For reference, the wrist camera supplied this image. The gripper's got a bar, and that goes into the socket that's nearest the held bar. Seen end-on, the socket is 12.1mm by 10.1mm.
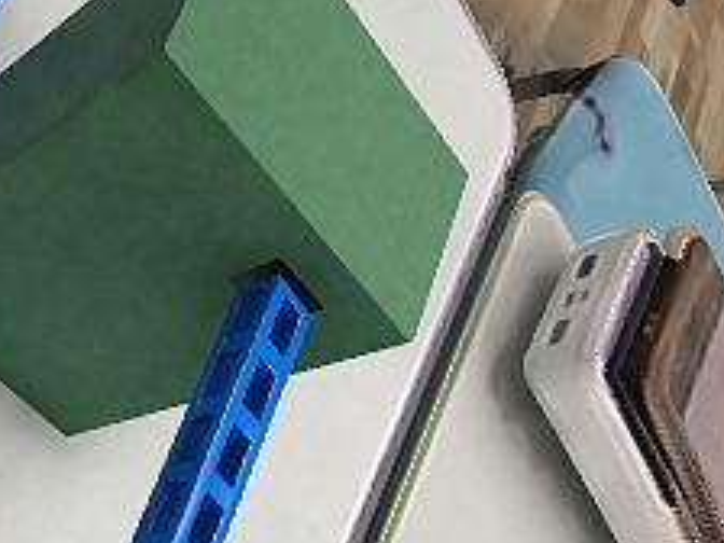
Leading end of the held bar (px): [274, 301]
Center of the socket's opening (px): [275, 293]
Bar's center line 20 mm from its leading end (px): [231, 407]
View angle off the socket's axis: 50.4°
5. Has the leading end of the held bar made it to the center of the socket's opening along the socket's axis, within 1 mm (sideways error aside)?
No
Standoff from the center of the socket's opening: 3.7 mm
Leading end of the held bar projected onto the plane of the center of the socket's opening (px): [282, 282]
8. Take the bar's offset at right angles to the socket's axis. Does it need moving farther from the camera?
Yes.
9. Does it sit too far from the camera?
No.
